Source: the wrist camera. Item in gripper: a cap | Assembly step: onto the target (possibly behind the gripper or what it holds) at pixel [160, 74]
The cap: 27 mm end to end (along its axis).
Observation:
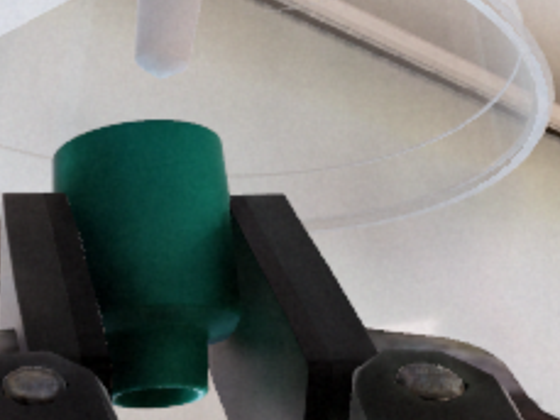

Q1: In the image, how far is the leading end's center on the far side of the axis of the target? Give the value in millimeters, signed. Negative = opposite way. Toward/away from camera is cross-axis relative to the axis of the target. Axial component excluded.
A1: +0.3
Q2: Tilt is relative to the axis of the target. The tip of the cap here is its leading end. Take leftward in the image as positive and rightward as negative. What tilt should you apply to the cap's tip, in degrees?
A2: -11°
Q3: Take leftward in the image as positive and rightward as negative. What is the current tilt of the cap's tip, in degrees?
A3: 11°
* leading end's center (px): [135, 148]
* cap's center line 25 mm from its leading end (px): [154, 376]
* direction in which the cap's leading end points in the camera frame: [-0.01, -0.89, 0.45]
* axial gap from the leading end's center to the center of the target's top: 9.0 mm
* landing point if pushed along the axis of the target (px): [145, 73]
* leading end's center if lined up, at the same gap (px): [150, 149]
